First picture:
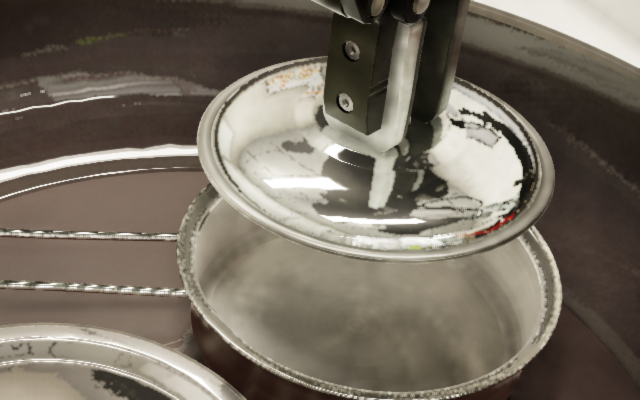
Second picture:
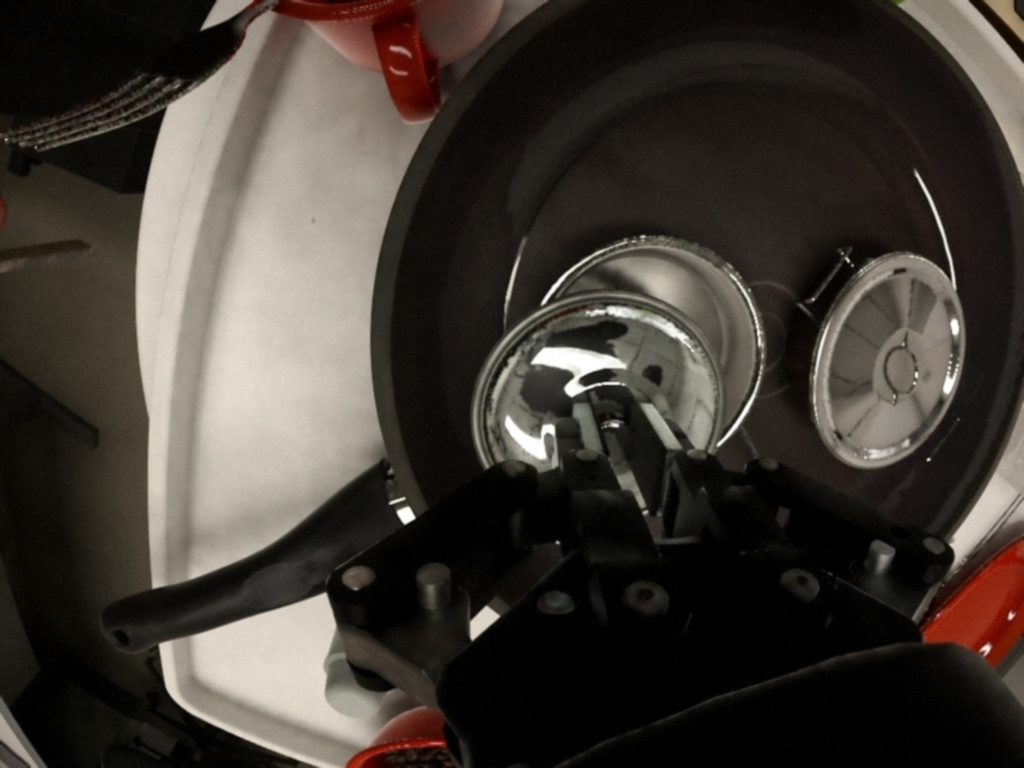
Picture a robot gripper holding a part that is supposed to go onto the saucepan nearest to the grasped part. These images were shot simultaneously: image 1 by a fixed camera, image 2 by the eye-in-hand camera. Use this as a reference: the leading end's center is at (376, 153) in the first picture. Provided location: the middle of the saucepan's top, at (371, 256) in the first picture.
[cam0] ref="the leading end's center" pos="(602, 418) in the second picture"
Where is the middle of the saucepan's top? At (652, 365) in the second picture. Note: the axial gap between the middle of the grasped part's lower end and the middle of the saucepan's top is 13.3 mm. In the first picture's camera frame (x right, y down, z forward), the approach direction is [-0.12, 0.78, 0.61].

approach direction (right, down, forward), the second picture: [0.00, -0.31, 0.95]
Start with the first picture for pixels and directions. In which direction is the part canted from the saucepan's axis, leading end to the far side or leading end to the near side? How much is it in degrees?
1° to the near side
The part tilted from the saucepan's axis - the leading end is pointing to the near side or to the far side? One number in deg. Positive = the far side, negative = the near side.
-1
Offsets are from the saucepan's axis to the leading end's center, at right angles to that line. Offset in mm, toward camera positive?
-26.1 mm
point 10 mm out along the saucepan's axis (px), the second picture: (659, 373)
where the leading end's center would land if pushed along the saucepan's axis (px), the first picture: (368, 193)
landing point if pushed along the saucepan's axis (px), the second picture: (596, 405)
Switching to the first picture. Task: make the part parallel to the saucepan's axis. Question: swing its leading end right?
no
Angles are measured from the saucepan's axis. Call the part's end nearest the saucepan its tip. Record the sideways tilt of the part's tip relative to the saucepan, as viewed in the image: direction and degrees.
Right, 2°
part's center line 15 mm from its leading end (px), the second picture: (609, 436)
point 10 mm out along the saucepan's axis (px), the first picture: (377, 226)
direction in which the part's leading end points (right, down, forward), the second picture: [0.00, -0.35, 0.94]
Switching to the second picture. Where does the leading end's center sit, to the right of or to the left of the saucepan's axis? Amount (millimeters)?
21.0 mm left
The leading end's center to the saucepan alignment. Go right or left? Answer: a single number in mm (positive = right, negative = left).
+21.0
